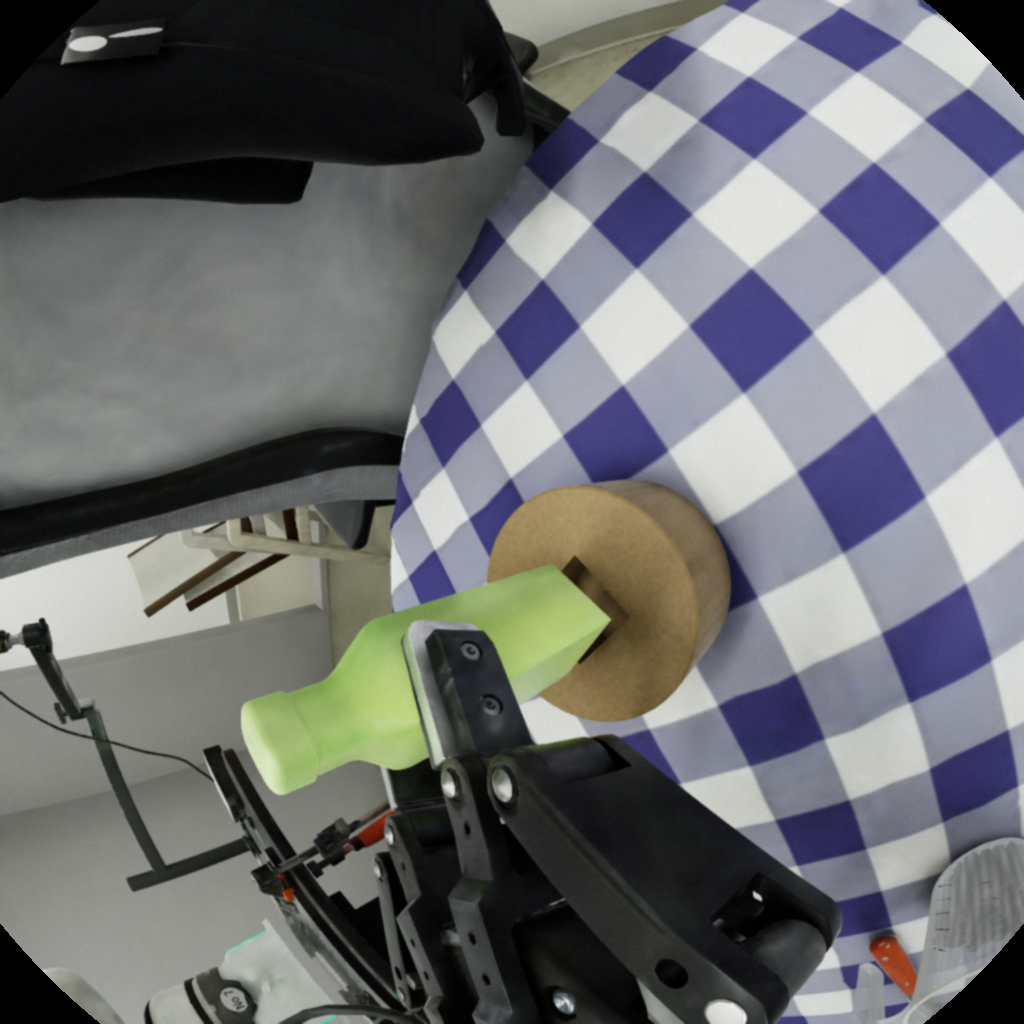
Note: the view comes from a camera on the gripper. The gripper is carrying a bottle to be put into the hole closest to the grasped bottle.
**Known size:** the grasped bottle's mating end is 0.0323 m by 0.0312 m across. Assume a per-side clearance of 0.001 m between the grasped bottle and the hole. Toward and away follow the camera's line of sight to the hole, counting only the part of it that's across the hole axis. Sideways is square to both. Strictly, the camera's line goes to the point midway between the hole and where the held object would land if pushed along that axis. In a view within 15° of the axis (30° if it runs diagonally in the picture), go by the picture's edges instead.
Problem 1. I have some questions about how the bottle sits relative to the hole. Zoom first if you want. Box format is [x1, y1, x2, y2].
[260, 290, 780, 810]
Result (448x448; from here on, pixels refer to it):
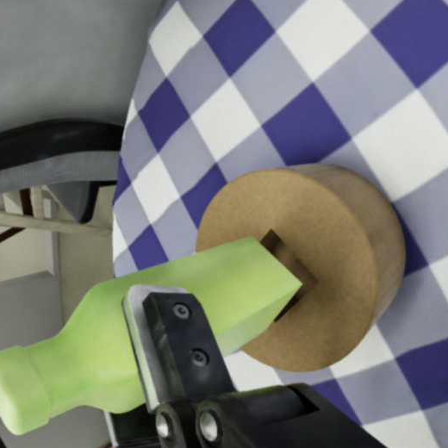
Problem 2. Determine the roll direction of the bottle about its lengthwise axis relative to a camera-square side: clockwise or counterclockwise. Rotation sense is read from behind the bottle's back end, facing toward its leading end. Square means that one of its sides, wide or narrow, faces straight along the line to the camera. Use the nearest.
counterclockwise
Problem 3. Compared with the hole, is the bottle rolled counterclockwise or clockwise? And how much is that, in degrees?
counterclockwise, 6°
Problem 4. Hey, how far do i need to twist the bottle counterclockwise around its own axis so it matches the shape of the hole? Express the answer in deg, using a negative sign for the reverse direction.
-6
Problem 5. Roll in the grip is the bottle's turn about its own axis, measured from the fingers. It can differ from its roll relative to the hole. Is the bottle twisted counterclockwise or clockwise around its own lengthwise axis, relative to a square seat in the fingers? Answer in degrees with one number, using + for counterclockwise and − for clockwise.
3
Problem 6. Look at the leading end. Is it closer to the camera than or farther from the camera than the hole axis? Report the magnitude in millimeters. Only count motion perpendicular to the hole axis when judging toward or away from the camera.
closer, 2.5 mm
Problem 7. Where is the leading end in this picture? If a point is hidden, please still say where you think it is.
(261, 283)
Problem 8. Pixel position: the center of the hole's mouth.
(273, 277)
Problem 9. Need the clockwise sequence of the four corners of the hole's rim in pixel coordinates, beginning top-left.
(271, 227), (318, 281), (275, 322), (234, 272)
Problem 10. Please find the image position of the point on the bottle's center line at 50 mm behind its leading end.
(182, 322)
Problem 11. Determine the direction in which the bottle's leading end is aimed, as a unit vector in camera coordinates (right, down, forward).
[0.64, -0.11, 0.76]
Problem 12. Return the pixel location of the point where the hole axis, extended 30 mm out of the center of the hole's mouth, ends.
(235, 297)
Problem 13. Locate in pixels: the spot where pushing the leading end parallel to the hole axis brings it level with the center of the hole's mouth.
(277, 274)
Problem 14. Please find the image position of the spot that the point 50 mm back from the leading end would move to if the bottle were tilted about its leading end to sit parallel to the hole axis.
(182, 323)
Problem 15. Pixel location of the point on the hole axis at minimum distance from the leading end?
(258, 285)
